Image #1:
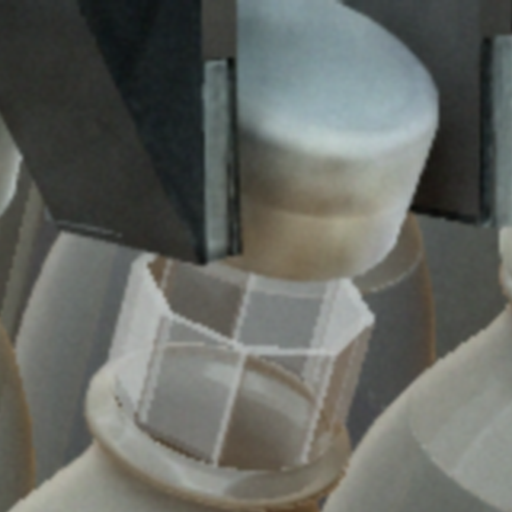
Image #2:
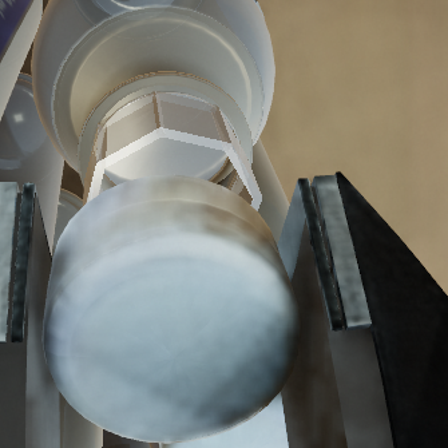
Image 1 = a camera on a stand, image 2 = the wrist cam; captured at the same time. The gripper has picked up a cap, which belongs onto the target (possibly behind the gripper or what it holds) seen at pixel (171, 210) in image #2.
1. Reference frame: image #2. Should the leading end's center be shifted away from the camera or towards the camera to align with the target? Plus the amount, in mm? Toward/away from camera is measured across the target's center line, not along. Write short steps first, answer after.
Image #2: leading end at (166,278), target at (171,210)
Image #1: leading end at (254,194), target at (254,290)
Let g be the gap along the axis, d the offset away from image #2's camera, and s the offset to the right in image #2
s ≈ -2.1 mm
In image #2 it looks 9.3 mm out along the axis: 0.52 g + 0.86 d + 0.02 s = 9.3
In image #1 it looks 10.1 mm out along the axis: 0.87 g + 0.33 d - 0.37 s = 10.1
Solving: g = 8.6 mm, d = 5.7 mm
Final answer: 5.7 mm towards

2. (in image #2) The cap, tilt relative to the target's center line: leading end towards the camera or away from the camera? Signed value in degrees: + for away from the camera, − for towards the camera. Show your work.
Leading end at (166,278)
10 mm back along its center line: (170,318)
If it were straight, that would be at (172,324)
The difference has a component of 5.4 px towards the camera
At about 5.91 px/mm, that's 5.4 / 5.91 = 0.9 mm
Its rear end leans asin(0.9 / 10) = 5° that way, so its leading end points away from the camera
Final answer: 5

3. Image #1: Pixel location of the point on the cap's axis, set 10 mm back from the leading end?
(281,118)

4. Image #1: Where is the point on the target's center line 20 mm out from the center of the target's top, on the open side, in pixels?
(298,132)

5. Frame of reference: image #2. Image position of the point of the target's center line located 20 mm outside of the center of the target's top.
(184,294)

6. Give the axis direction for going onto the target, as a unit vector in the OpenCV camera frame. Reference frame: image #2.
[-0.16, -0.54, 0.82]

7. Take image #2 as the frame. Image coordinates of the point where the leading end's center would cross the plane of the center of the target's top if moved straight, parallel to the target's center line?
(162,244)

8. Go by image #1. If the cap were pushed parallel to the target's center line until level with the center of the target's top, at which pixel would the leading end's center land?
(236,261)
